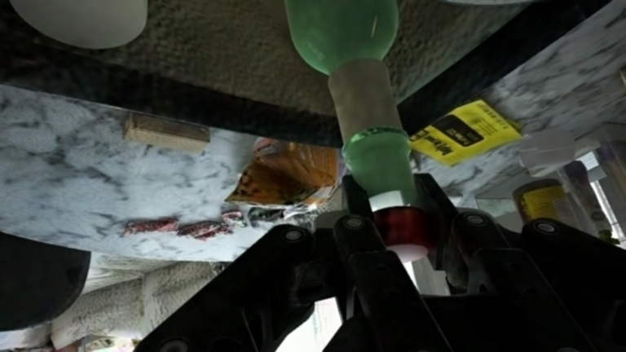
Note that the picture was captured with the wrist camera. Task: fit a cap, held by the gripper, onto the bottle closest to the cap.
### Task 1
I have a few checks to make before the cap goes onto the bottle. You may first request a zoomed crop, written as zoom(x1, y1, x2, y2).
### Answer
zoom(330, 170, 450, 290)
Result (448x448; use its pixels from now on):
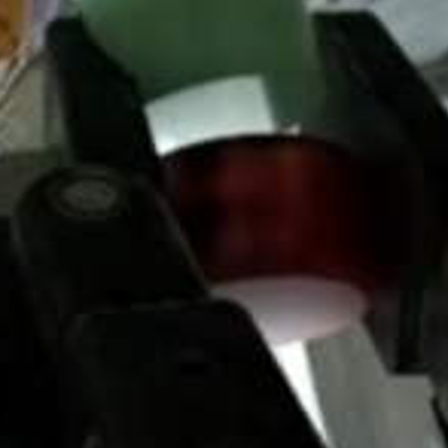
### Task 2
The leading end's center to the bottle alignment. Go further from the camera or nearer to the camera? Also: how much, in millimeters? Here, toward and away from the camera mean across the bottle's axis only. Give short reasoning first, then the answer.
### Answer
Leading end at (234, 184), bottle at (219, 118)
Gap along the axis ≈ 6.8 mm
Pushed straight on, it lands at (218, 120)
Its miss has a component of 1.2 px further from the camera
Scale that way ≈ 3.3 px/mm
Offset = 1.2 / 3.3 = 0.4 mm
Answer: 0.4 mm nearer
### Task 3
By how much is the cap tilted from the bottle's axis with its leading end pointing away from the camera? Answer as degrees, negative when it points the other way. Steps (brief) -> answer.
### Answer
If it were straight, the cap would be seen about 73° from end-on
It's seen about 67° from end-on
Its back end leans 73 - 67 = 6° nearer to the camera, so its leading end points further from the camera
Answer: 6
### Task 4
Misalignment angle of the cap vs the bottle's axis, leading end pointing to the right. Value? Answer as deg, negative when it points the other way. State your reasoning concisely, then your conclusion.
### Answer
Leading end at (234, 184)
10 mm back along its center line: (249, 282)
If it were straight, that would be at (258, 284)
The difference has a component of 8.1 px to the left
At about 10.72 px/mm, that's 8.1 / 10.72 = 0.8 mm
Its back end leans asin(0.8 / 10) = 5° that way, so its leading end points to the right
Answer: 5
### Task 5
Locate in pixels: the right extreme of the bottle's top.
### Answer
(329, 93)
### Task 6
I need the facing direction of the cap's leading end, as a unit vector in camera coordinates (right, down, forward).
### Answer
[-0.05, -0.87, 0.50]
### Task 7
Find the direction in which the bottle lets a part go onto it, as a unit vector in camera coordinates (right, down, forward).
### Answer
[-0.15, -0.90, 0.41]
